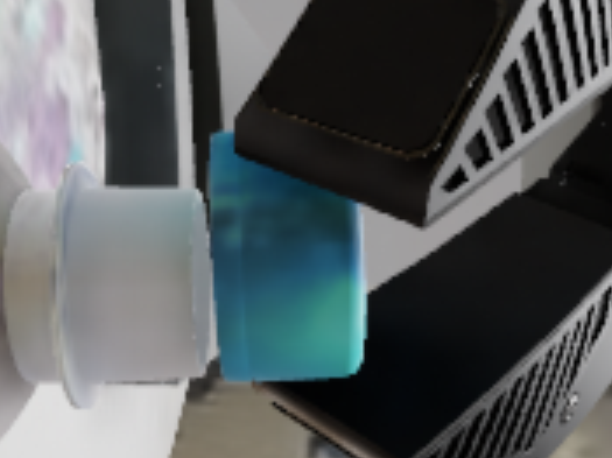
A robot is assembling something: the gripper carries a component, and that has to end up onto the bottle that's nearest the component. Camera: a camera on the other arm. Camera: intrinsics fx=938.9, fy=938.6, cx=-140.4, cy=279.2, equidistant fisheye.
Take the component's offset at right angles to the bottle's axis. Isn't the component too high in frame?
Yes
